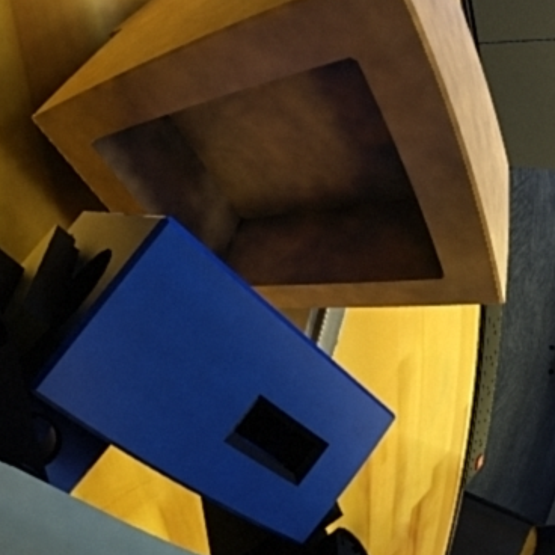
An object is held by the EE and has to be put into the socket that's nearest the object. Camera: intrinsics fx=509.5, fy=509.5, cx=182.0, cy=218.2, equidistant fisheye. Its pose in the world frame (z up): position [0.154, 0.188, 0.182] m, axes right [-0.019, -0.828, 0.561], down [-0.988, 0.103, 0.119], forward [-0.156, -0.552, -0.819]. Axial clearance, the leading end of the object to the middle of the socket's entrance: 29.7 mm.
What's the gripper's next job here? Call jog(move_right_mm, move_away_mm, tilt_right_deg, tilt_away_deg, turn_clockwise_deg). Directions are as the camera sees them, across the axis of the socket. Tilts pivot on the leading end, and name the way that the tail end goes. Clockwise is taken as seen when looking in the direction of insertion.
jog(0.6, -0.7, 11, -21, 16)
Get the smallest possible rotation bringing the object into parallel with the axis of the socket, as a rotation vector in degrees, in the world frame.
[16, 16, -6]
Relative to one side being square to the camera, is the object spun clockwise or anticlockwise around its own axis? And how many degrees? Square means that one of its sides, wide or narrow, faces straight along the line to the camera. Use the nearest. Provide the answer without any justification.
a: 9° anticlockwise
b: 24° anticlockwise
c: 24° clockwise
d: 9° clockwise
c
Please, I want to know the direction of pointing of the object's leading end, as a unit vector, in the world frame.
[0.72, -0.69, 0.09]
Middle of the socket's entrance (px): (261, 206)
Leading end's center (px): (213, 296)
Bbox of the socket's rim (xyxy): [88, 55, 445, 287]
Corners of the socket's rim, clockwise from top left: (88, 141), (355, 55), (445, 278), (208, 287)
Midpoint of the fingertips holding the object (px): (143, 358)
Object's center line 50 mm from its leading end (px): (81, 463)
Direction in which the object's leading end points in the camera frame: [0.61, -0.77, 0.20]
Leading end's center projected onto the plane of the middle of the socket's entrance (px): (258, 206)
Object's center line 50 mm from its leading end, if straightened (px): (109, 493)
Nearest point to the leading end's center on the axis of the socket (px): (216, 296)
